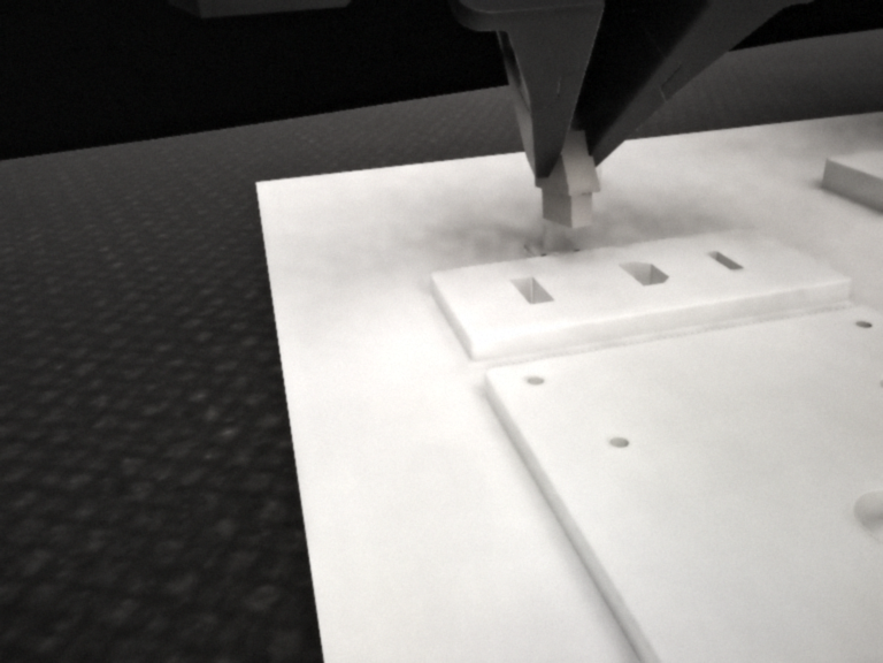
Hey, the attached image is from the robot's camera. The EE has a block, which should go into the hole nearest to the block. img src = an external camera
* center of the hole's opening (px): [531, 289]
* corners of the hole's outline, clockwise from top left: [508, 279], [532, 275], [555, 300], [530, 304]
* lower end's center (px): [567, 221]
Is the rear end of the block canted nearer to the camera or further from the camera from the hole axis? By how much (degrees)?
7.2° further
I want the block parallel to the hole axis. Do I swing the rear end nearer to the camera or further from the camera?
nearer
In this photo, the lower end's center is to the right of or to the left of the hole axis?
right
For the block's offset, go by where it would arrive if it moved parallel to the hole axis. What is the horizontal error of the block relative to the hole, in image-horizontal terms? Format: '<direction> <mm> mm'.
right 10.2 mm
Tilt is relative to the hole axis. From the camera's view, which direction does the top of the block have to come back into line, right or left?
Right
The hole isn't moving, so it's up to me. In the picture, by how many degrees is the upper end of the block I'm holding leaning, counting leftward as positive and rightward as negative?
3.0°
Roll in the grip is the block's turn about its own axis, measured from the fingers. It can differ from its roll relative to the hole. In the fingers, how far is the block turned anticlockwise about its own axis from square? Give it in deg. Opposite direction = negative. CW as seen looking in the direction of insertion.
7.0
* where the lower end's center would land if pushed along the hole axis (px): [565, 283]
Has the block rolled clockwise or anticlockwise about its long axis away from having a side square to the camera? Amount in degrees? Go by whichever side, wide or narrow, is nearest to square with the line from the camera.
27.4° anticlockwise
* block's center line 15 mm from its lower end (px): [565, 169]
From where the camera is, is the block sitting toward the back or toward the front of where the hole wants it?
back
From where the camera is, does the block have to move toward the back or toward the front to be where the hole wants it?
front
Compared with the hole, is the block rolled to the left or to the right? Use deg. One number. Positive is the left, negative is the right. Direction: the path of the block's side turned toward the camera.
-5.7
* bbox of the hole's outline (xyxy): [508, 275, 555, 304]
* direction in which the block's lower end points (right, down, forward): [0.09, 0.94, 0.33]
